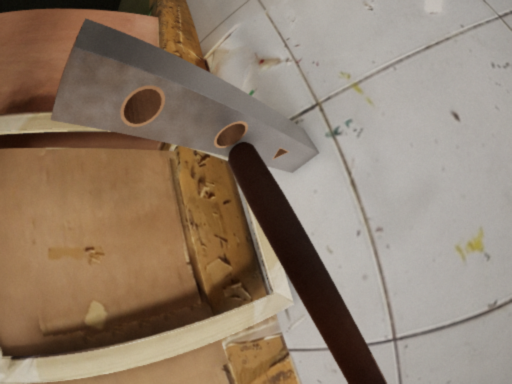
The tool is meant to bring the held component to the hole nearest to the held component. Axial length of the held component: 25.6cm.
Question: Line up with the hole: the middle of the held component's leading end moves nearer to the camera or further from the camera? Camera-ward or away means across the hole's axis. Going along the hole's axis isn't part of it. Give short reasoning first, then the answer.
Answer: Leading end at (239, 151), hole at (231, 135)
Gap along the axis ≈ 7.5 mm
Pushed straight in, it lands at (235, 144)
Its miss has a component of 10.3 px further from the camera
Scale that way ≈ 0.73 px/mm
Offset = 10.3 / 0.73 = 14.1 mm
So: Nearer
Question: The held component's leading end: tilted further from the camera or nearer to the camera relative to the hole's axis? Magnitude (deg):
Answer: Further, 13 degrees
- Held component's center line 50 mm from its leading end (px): (266, 200)
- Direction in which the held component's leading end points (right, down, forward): [-0.40, -0.74, 0.54]
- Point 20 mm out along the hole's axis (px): (241, 156)
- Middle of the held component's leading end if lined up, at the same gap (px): (234, 142)
